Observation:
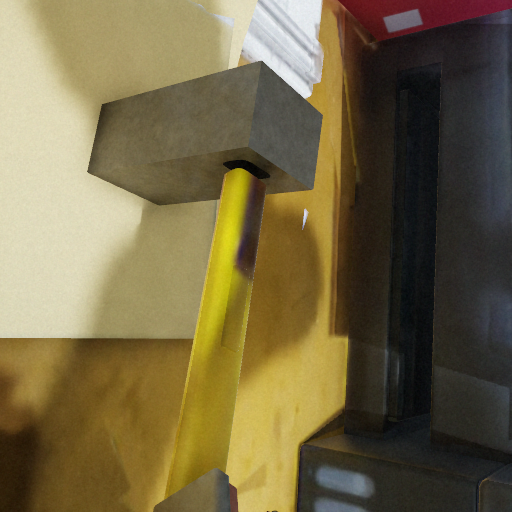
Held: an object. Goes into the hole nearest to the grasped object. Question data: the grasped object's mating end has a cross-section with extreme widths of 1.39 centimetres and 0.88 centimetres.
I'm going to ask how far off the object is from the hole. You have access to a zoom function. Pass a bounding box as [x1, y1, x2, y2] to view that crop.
[140, 110, 370, 340]
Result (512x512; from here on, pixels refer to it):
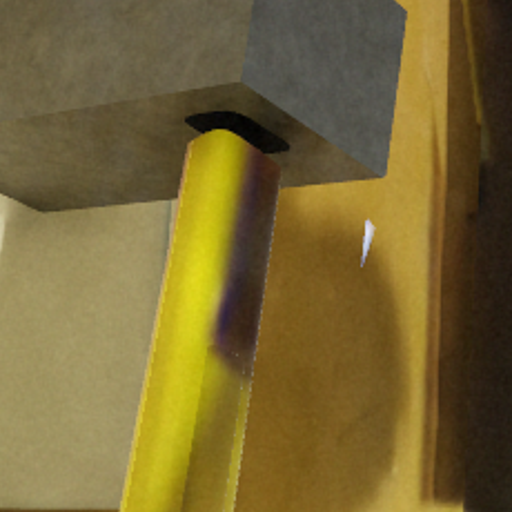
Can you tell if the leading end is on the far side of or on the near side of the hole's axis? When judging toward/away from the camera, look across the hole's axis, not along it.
far side
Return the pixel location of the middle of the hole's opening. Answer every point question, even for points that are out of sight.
(238, 133)
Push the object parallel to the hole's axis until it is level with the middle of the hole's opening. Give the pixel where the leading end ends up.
(238, 139)
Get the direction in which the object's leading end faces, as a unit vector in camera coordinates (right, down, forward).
[0.13, -0.88, 0.47]
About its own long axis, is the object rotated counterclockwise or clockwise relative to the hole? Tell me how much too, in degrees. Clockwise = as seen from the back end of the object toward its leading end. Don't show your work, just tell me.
11° counterclockwise
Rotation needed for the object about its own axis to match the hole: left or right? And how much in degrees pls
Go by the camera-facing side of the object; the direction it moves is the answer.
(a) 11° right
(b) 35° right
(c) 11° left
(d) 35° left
a
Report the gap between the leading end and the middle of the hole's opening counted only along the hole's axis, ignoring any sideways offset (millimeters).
1.3
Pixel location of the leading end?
(236, 148)
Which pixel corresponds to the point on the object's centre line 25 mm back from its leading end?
(212, 296)
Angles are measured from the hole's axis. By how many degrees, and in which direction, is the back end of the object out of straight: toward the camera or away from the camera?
15°, toward the camera
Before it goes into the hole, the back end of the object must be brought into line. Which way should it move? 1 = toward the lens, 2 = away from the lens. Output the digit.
2
